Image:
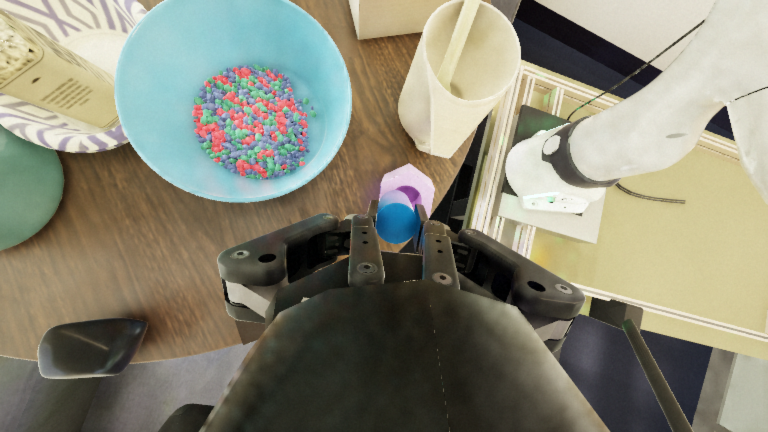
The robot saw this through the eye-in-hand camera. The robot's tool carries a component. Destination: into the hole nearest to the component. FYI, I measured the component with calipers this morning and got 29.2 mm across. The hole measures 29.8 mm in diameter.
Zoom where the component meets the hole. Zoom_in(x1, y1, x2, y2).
zoom_in(340, 160, 440, 260)
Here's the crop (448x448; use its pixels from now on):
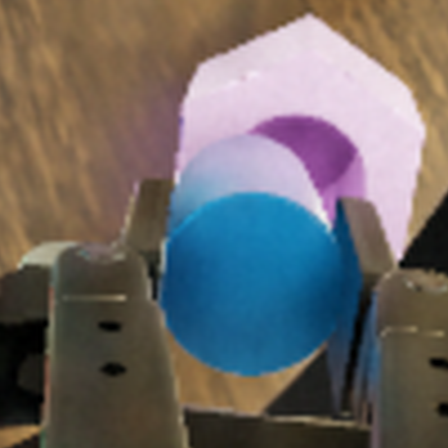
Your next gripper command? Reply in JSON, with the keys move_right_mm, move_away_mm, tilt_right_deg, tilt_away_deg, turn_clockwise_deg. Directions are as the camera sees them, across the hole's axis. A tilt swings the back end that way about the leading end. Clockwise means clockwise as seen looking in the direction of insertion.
{"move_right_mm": 10.0, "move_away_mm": -4.3, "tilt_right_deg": -4, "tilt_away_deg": 8, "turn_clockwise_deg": 0}
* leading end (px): (243, 203)
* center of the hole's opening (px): (294, 183)
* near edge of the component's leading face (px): (250, 134)
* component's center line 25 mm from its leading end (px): (246, 232)
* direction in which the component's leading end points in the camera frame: [0.03, -0.26, 0.97]
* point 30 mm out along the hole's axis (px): (292, 235)
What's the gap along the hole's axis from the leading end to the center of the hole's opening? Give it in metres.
Hard to tell from this far: about 0.0000 to 0.0150 m. A closer look would help.
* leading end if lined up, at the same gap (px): (294, 188)
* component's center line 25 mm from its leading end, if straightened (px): (236, 248)
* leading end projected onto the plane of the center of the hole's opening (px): (244, 198)
